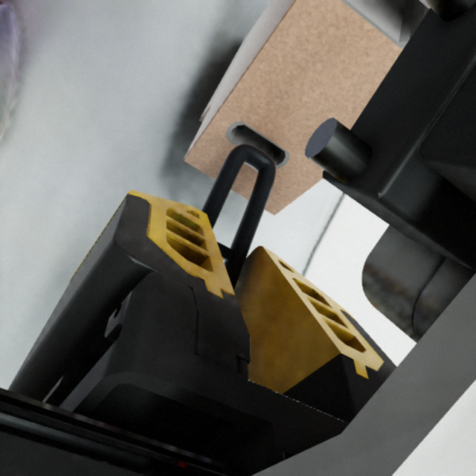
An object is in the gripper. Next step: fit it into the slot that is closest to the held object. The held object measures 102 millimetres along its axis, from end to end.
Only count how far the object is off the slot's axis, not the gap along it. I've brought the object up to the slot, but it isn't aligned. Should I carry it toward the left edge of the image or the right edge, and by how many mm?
The left edge, 0.8 mm
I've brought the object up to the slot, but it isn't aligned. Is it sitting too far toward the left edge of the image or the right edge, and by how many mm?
The right edge, 0.8 mm
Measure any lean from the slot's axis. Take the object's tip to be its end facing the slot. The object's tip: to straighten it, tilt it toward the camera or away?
Away, by 13.0°.
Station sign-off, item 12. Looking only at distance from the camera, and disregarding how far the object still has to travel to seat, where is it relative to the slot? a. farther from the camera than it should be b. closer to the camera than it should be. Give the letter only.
b
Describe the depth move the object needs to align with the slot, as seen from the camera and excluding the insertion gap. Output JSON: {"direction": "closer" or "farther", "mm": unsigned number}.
{"direction": "farther", "mm": 1.8}
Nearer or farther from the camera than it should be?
nearer
